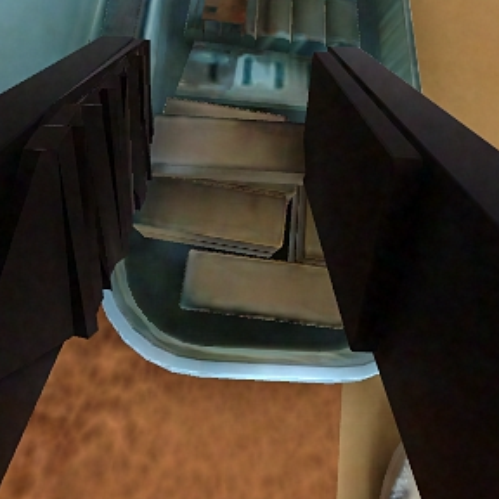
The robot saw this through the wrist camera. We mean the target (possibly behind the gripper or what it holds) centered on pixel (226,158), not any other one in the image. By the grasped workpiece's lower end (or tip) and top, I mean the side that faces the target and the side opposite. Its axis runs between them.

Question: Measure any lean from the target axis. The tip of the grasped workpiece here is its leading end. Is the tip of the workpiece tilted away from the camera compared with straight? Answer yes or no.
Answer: no
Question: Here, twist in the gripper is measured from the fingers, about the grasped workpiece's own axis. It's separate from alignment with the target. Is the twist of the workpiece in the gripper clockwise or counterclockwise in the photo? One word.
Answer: clockwise
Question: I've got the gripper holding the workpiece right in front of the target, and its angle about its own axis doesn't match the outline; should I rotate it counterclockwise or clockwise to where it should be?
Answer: Rotate it 6° clockwise.
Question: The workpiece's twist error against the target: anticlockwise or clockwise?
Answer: The twist error is anticlockwise.
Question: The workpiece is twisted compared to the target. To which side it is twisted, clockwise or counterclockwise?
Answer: Counterclockwise
